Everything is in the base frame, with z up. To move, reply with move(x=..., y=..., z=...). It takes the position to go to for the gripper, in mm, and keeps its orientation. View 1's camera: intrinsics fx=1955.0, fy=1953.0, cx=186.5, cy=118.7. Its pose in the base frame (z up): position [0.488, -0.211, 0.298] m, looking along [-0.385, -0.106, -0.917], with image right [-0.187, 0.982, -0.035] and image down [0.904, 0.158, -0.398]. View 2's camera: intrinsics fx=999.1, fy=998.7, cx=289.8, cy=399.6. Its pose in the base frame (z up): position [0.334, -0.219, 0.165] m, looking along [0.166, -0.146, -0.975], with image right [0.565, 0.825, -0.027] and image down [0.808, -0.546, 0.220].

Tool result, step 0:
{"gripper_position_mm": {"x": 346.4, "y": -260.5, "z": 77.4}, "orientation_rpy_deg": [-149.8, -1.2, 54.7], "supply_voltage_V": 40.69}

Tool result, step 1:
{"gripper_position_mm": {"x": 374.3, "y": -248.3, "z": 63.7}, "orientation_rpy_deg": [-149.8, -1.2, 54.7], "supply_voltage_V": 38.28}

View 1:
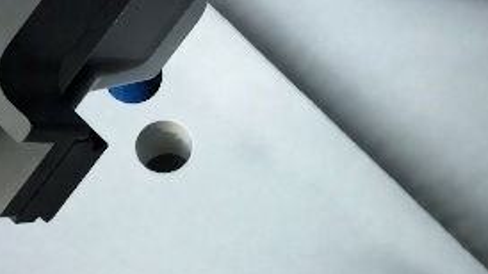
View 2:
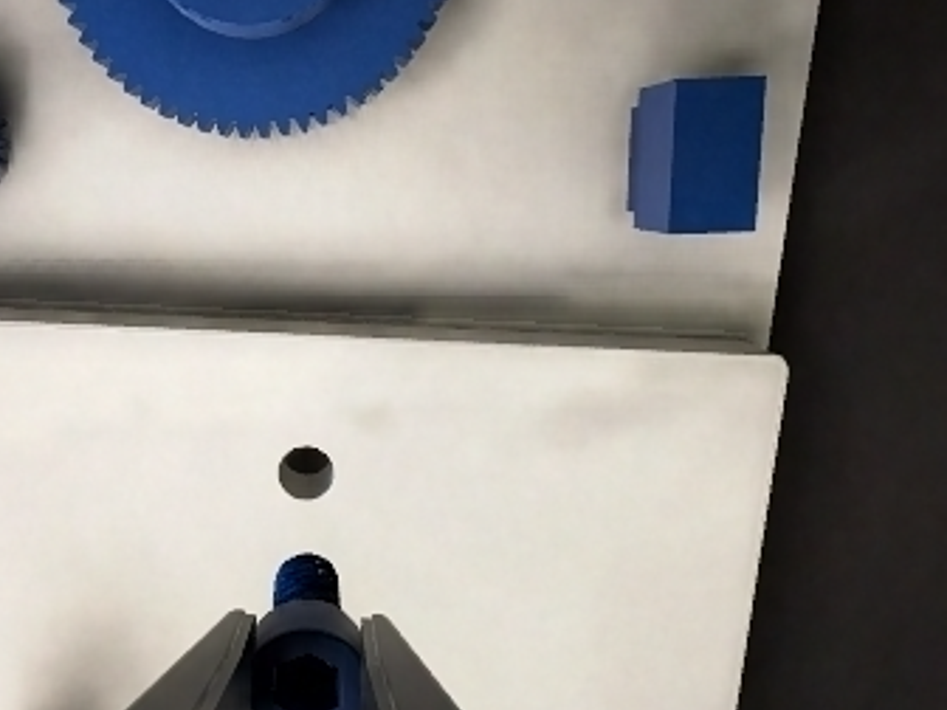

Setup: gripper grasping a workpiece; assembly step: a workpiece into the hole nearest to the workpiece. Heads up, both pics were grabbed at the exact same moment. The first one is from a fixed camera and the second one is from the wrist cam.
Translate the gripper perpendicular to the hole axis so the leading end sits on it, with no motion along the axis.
move(x=370.4, y=-246.2, z=63.7)
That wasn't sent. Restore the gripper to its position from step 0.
move(x=346.4, y=-260.5, z=77.4)
